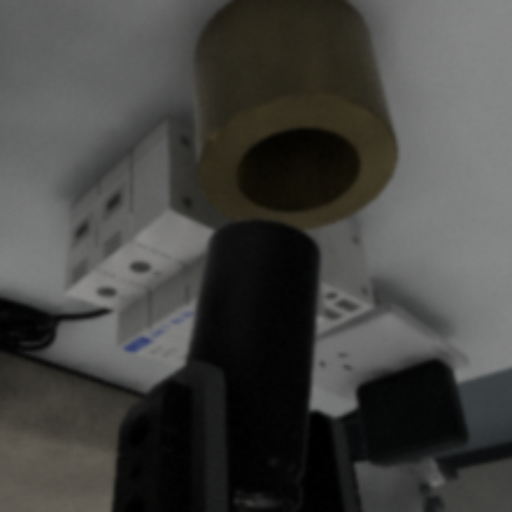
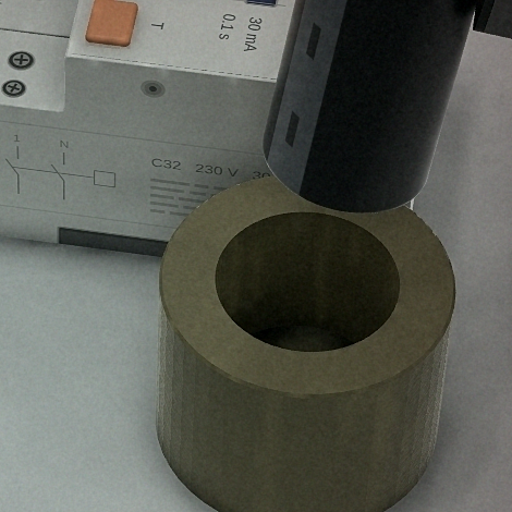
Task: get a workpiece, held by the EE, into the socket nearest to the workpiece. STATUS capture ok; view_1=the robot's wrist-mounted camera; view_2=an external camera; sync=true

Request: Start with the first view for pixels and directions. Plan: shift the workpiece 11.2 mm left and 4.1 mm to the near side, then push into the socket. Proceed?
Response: No. That move goes the wrong way. Swing the workpiece's rear end 11 degrees right, pivoting on its leading end. Move the workpiece 11.2 mm right and 4.1 mm to the near side. Then guide it straight in.
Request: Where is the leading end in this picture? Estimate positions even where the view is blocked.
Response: [265, 250]
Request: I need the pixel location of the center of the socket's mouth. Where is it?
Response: [298, 173]
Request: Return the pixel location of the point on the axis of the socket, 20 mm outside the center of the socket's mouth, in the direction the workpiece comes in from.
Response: [307, 235]
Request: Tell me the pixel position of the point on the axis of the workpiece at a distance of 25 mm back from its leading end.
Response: [253, 338]
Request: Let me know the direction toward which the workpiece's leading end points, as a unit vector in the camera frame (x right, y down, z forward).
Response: [0.10, -0.90, 0.42]
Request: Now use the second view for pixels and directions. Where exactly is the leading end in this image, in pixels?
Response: [344, 161]
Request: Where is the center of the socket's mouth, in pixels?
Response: [307, 280]
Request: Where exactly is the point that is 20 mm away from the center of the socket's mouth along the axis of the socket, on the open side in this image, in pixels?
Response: [313, 206]
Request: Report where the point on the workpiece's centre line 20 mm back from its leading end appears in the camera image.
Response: [366, 73]
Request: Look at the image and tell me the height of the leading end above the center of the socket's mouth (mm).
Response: 20.3
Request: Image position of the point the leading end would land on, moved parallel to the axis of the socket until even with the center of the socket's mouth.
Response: [337, 237]
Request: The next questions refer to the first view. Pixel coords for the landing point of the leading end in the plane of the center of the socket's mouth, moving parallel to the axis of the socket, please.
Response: [258, 188]
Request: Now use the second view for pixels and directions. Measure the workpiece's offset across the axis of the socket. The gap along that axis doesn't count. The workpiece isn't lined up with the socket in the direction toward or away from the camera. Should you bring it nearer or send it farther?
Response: Nearer
